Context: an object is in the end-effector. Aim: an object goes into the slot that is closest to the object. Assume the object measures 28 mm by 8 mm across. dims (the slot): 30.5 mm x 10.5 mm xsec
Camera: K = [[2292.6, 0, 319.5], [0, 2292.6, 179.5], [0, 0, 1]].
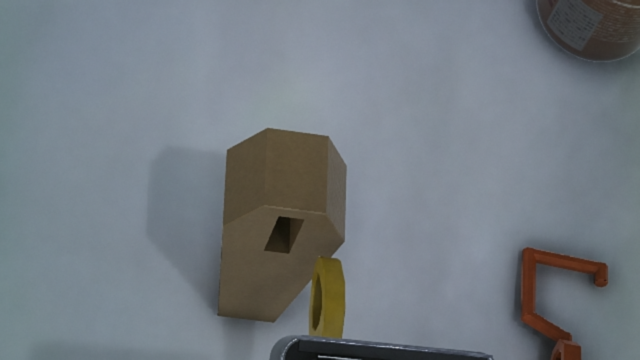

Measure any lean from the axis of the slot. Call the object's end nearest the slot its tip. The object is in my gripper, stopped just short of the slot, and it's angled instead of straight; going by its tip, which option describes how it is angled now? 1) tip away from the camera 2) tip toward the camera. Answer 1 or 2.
1
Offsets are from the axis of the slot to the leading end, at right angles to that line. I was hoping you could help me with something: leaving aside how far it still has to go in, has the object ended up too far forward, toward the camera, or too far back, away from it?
back
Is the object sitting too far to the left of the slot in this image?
No
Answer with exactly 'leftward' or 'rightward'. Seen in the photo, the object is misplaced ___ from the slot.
rightward
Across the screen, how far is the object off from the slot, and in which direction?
17 mm to the right
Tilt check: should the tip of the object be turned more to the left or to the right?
right
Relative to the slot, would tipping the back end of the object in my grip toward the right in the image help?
No
